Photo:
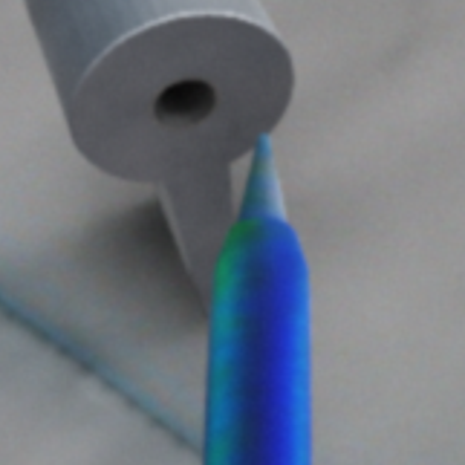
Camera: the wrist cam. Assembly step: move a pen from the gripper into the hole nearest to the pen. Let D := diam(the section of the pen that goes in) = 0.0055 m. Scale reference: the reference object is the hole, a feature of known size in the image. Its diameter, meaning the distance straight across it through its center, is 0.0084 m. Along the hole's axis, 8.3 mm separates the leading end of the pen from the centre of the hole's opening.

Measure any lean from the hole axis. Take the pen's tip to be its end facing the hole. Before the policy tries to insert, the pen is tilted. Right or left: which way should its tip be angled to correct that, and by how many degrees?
Left, 18 degrees
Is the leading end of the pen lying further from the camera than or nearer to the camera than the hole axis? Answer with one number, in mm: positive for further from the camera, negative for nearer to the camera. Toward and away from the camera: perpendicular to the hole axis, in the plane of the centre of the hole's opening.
3.9
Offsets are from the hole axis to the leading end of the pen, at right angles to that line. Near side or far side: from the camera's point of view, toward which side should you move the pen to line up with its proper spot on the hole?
Near side
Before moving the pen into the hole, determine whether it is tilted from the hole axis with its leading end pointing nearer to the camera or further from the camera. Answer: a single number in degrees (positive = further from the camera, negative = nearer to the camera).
5
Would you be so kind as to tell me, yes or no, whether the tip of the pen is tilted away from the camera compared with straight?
Yes
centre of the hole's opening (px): [185, 104]
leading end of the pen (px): [263, 137]
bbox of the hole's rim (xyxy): [153, 79, 216, 127]
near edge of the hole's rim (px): [173, 83]
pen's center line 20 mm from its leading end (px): [261, 250]
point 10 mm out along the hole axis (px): [206, 150]
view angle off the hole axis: 43°
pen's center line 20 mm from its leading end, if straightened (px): [317, 243]
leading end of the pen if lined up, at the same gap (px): [203, 142]
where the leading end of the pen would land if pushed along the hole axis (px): [243, 100]
